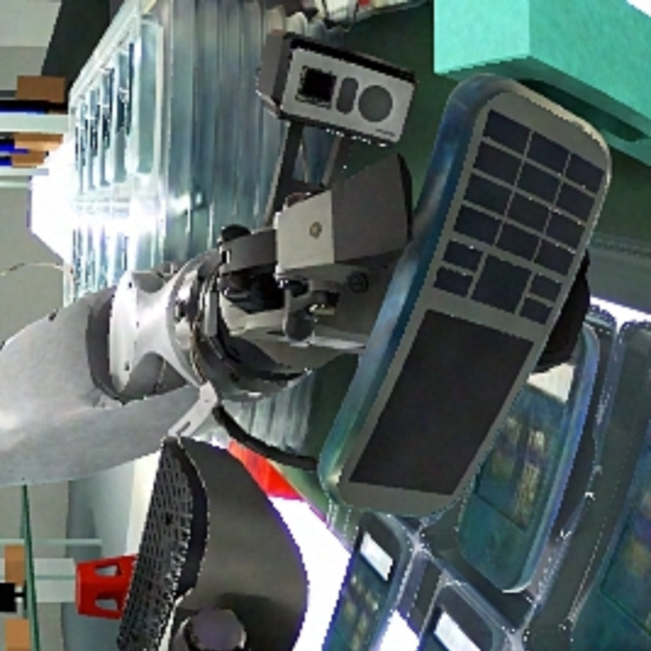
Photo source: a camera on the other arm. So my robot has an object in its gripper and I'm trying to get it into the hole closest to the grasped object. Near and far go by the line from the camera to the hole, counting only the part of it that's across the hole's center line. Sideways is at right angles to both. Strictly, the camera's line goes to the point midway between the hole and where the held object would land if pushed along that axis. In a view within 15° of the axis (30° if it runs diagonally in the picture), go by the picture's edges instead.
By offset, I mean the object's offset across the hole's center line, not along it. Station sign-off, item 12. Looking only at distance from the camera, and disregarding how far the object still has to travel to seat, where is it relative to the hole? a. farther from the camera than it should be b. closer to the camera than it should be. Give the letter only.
b

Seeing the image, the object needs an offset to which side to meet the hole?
The right

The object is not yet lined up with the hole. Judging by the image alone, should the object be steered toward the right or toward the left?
Toward the right

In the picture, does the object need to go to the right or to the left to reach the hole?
It needs to go to the right.

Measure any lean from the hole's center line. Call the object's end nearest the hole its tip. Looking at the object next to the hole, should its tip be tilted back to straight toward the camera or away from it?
Its tip should be tilted back away from the camera.

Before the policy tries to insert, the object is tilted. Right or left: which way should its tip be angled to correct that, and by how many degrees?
Left, 14 degrees

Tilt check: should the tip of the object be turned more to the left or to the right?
left

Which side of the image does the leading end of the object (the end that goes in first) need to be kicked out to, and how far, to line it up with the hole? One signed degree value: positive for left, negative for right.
14°
